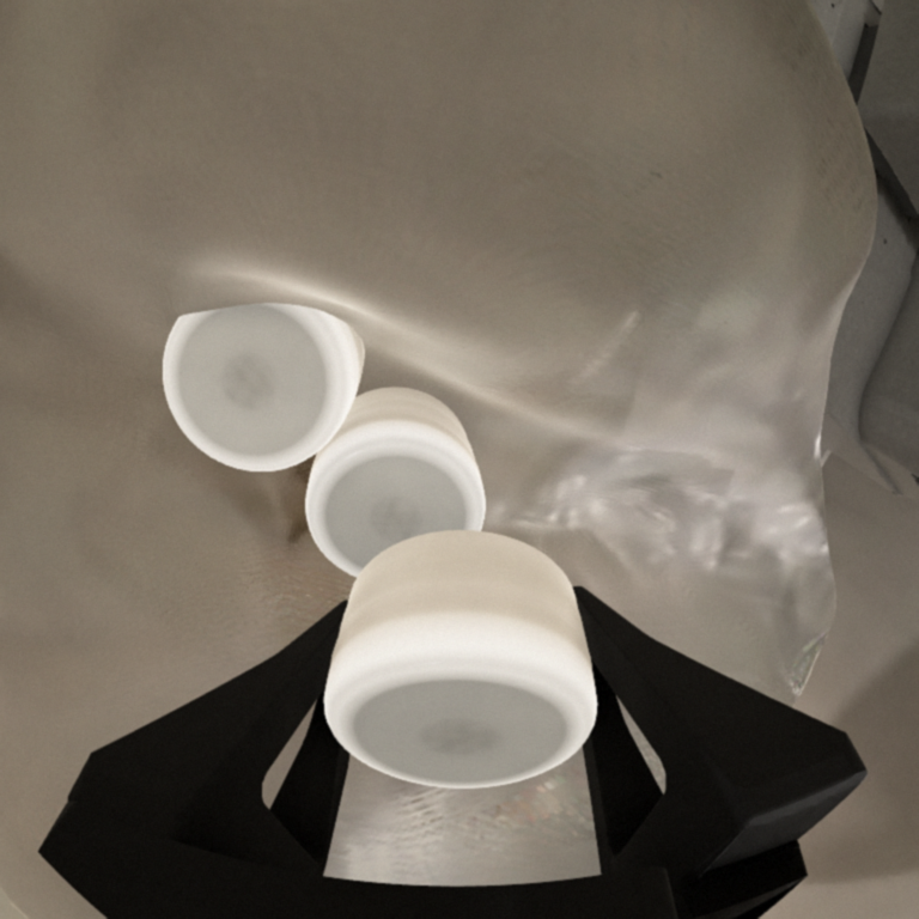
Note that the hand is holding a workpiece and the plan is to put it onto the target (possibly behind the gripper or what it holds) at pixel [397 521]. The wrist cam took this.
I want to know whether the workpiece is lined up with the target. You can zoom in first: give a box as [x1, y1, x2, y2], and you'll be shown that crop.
[170, 350, 670, 850]
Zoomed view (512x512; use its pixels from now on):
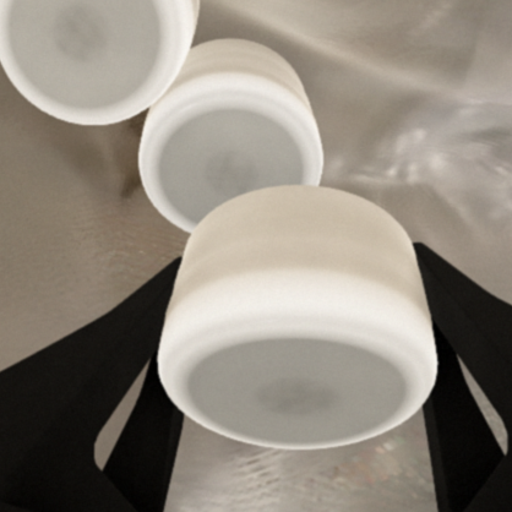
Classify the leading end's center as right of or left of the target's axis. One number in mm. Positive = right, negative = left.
+13.1
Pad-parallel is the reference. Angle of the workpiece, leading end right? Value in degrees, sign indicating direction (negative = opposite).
+1.0
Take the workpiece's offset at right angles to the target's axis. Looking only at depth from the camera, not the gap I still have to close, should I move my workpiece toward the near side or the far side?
Toward the near side.
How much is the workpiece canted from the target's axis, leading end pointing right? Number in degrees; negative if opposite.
+9.2
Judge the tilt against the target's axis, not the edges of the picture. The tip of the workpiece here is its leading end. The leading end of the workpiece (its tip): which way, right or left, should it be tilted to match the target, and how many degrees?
Left, 9.2°
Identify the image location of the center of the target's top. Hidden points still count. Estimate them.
(232, 175)
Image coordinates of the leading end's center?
(299, 280)
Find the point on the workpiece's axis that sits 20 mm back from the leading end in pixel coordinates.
(297, 350)
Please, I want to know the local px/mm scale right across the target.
3.6
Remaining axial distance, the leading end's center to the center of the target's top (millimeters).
33.7 mm
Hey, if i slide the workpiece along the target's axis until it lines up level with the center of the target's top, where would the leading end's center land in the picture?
(282, 195)
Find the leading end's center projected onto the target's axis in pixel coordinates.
(236, 260)
